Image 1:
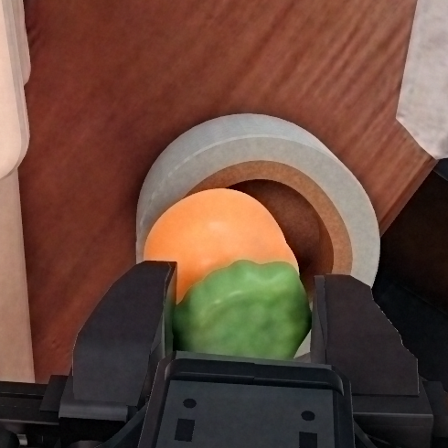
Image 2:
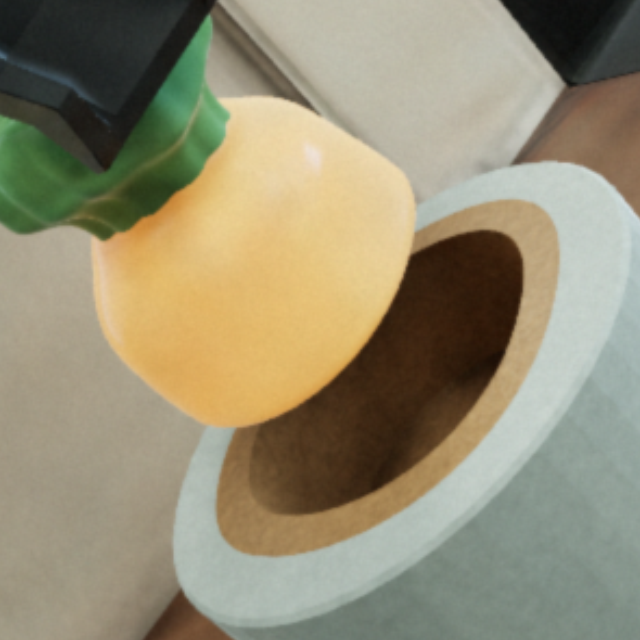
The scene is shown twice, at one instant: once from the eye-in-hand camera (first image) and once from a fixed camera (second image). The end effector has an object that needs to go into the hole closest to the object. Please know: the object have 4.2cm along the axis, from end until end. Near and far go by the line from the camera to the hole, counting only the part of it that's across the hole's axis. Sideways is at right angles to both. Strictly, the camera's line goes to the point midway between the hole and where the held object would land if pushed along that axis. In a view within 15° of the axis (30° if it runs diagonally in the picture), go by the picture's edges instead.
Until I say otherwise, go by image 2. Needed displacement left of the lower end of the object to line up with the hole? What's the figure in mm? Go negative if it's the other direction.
-1.0
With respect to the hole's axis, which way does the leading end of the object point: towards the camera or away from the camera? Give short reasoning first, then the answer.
If it were straight, the object would be seen about 68° from end-on
It's seen about 62° from end-on
Its tail end leans 68 - 62 = 6° towards the camera, so its leading end points away from the camera
Answer: Away
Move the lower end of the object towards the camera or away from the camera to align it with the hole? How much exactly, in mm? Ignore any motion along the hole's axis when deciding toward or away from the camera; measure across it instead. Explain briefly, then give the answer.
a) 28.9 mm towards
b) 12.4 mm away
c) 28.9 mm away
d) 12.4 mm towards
Image 2: leading end at (304,295), hole at (385,364)
Image 1: leading end at (216,255), hole at (257,253)
Let g be the gap along the axis, d the offset away from image 2's camera, and s the offset to the right in image 2
s ≈ -1.0 mm
In image 2 it looks 13.0 mm out along the axis: 0.89 g + 0.45 d = 13.0
In image 1 it looks -10.3 mm across the axis (right is positive): -0.78 d + 0.62 s = -10.3
Solving: g = 8.3 mm, d = 12.4 mm
Answer: d
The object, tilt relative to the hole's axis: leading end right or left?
Right
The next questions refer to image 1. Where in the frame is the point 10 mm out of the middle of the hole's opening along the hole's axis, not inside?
(262,266)
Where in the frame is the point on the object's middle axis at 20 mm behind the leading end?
(229,291)
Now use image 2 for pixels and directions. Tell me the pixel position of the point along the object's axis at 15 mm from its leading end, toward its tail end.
(217,223)
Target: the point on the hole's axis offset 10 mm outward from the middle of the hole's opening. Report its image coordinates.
(329,308)
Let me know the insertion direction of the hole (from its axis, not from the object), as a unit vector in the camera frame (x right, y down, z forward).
[0.61, 0.69, 0.38]
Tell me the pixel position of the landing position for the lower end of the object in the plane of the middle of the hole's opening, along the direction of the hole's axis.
(347,338)
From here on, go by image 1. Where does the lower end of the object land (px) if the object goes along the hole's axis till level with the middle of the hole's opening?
(213,245)
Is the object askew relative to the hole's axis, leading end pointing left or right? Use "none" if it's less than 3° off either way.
none
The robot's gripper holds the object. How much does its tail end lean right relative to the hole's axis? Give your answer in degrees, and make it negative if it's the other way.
2
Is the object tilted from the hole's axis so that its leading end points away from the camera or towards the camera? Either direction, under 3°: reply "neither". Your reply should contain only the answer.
Towards
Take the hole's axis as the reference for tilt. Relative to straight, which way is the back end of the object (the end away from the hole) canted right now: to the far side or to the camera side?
Far side
